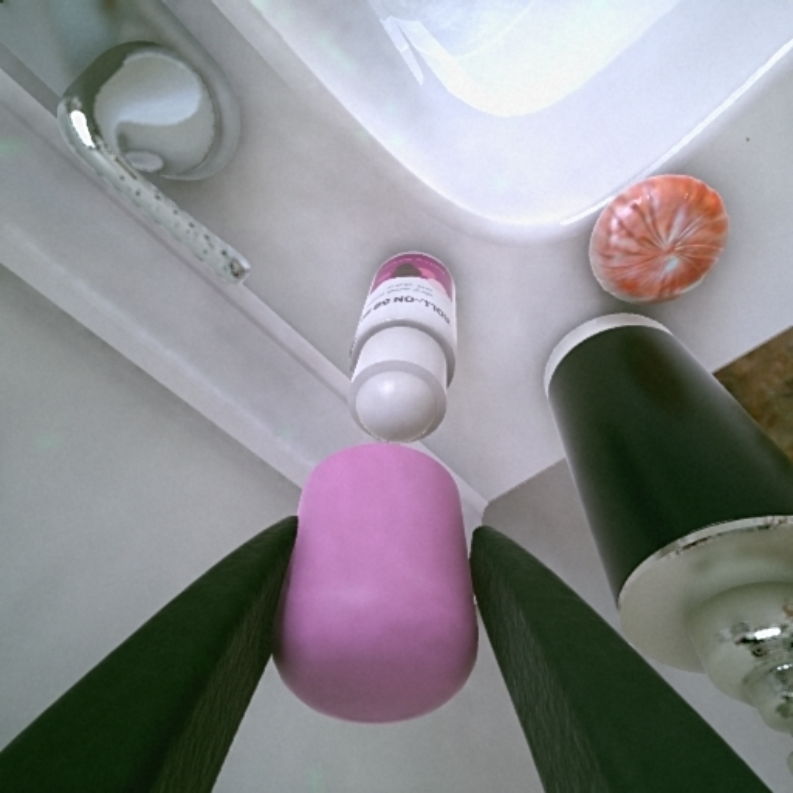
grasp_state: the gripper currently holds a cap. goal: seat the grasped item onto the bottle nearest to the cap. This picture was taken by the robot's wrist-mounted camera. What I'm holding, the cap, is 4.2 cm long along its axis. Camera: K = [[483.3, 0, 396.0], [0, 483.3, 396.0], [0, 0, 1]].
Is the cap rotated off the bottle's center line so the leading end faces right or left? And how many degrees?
4° left
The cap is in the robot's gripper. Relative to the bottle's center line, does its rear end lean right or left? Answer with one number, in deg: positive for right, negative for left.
4
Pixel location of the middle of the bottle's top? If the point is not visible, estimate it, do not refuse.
(393, 425)
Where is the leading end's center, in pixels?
(380, 505)
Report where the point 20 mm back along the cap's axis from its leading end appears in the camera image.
(377, 578)
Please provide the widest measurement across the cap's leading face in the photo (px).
158
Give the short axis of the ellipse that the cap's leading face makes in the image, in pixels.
115
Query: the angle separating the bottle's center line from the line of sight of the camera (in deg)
36
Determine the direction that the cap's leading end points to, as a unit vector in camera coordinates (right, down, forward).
[0.00, -0.53, 0.85]
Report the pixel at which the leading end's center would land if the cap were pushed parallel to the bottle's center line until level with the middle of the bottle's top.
(392, 426)
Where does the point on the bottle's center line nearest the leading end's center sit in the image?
(381, 503)
